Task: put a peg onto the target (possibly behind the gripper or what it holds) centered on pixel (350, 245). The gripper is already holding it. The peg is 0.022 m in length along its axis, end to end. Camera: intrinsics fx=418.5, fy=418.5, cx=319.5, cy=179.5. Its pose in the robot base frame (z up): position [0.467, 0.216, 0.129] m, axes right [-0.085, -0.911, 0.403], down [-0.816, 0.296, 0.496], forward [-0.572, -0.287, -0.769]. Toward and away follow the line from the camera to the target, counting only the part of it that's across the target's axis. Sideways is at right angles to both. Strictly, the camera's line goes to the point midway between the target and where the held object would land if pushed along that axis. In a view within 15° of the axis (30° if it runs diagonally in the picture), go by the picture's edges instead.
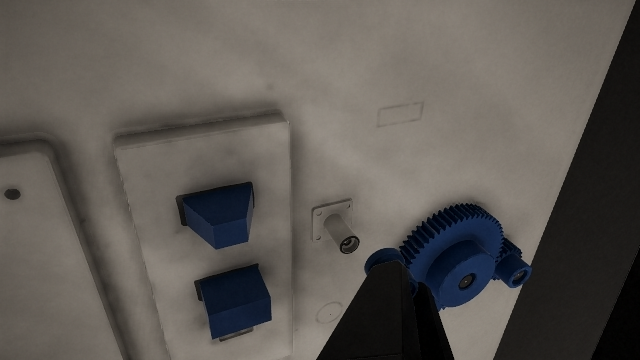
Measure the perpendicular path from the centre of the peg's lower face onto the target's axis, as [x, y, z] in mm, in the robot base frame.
[-0.8, 5.9, 0.0]
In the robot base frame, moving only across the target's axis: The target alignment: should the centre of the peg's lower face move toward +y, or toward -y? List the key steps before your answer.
Move to the right ≈ -5.6 mm, along [0.42, -0.91, 0.00]
Move further from the camera ≈ -1.7 mm, along [-0.91, -0.42, 0.00]
y: -5.6 × -0.91 + -1.7 × -0.42 = 5.8 mm
Answer: +y
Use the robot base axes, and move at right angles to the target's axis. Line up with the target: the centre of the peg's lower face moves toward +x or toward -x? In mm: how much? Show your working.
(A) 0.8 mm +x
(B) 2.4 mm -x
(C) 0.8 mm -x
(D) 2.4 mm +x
Move to the right ≈ -5.6 mm, along [0.42, -0.91, 0.00]
Move further from the camera ≈ -1.7 mm, along [-0.91, -0.42, 0.00]
x: -5.6 × 0.42 + -1.7 × -0.91 = -0.8 mm
Answer: C
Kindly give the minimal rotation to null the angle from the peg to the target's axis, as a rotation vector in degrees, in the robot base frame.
[8, -1, 0]
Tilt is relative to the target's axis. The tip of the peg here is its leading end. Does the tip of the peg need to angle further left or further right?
Further left
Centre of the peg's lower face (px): x=382, y=262
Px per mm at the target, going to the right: 2.7
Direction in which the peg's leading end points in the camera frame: [-0.27, -0.52, 0.81]
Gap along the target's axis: 13.7 mm
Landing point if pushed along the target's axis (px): x=363, y=238
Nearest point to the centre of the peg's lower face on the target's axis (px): x=368, y=269
